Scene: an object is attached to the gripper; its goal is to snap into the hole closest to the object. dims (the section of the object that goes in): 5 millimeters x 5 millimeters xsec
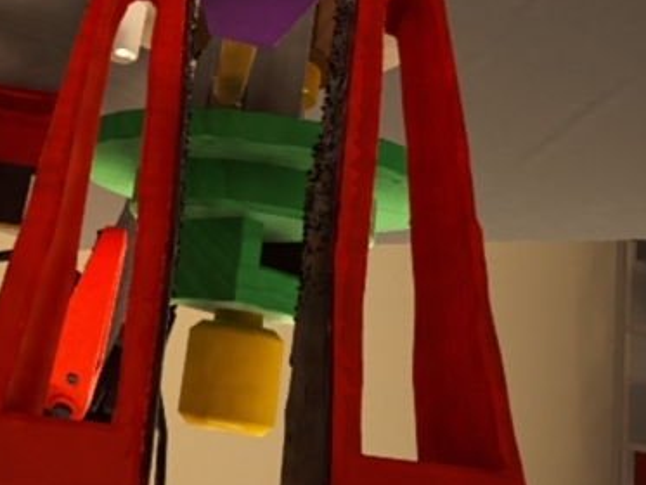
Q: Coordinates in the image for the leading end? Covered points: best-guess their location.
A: (228, 91)
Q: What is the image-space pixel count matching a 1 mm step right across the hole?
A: 5.6
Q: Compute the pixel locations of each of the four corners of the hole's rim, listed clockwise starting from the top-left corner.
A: (213, 79), (245, 83), (240, 114), (208, 110)
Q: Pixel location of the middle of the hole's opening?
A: (226, 96)
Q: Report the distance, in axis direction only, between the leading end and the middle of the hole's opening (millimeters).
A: 3.6 mm
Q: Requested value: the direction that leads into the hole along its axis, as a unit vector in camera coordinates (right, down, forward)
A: [0.06, 0.31, 0.95]
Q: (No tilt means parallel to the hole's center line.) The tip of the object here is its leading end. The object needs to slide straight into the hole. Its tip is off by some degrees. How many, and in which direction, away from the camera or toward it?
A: 2.2 degrees, away from the camera.
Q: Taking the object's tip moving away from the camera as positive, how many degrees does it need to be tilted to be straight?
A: -2.2°
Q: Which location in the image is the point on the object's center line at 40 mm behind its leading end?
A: (249, 8)
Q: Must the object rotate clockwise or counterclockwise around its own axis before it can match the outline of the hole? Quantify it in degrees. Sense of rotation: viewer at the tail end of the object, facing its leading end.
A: Counterclockwise, 5.0 deg
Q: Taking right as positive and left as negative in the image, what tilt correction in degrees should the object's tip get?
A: 4.9°
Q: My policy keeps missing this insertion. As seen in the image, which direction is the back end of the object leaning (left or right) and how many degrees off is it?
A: Right, 4.9 degrees
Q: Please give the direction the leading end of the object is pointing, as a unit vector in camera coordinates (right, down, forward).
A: [-0.02, 0.28, 0.96]
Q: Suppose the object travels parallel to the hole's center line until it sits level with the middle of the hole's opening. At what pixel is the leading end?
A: (228, 97)
